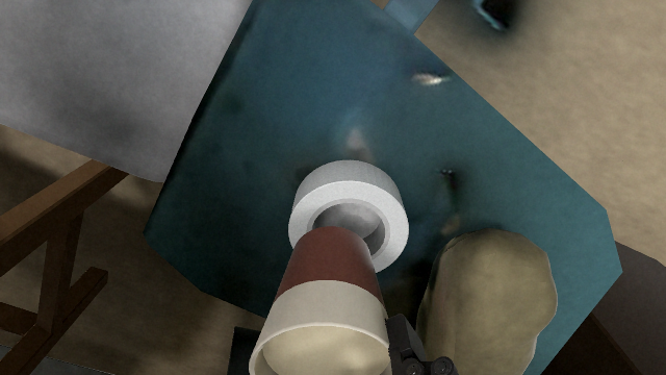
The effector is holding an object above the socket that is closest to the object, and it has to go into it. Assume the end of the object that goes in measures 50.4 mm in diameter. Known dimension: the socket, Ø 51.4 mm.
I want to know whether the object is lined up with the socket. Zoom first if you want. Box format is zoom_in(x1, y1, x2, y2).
zoom_in(150, 35, 490, 375)
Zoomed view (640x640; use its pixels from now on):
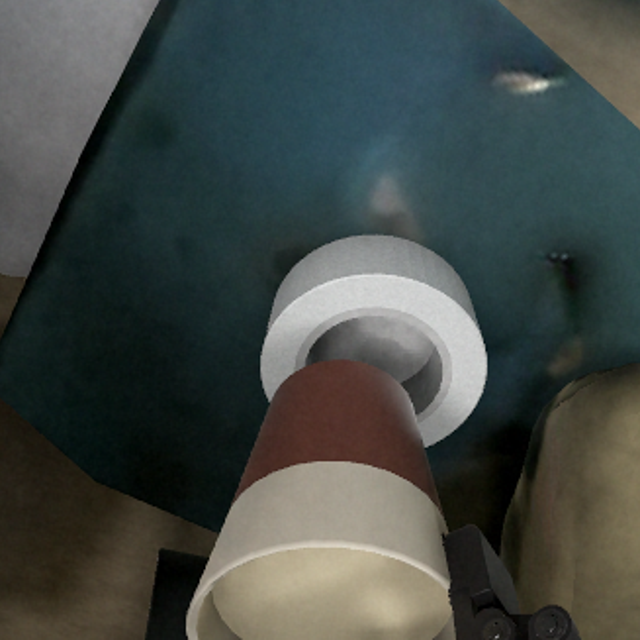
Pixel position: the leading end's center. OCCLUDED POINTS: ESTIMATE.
(341, 413)
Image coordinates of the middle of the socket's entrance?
(373, 375)
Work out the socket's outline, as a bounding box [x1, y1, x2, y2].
[304, 315, 442, 428]
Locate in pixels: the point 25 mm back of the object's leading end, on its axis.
(339, 471)
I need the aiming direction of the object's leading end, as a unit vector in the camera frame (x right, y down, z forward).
[0.03, -0.47, 0.88]
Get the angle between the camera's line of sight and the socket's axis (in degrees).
37
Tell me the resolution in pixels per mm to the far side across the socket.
2.2
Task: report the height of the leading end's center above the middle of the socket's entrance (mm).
33
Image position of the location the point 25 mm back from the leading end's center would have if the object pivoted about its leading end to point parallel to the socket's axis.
(339, 472)
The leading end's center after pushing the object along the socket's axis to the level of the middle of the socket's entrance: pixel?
(344, 354)
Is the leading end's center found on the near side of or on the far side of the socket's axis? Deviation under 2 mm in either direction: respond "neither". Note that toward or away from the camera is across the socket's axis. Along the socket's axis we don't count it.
Near side
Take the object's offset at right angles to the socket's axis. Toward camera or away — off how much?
9 mm toward the camera.
